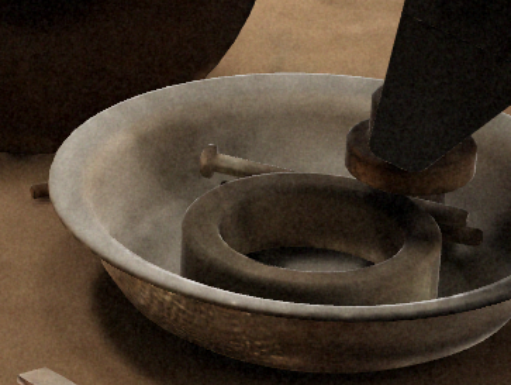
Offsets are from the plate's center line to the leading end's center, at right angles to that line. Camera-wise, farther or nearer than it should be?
Farther
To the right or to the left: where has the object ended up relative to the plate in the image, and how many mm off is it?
To the right, 16.1 mm
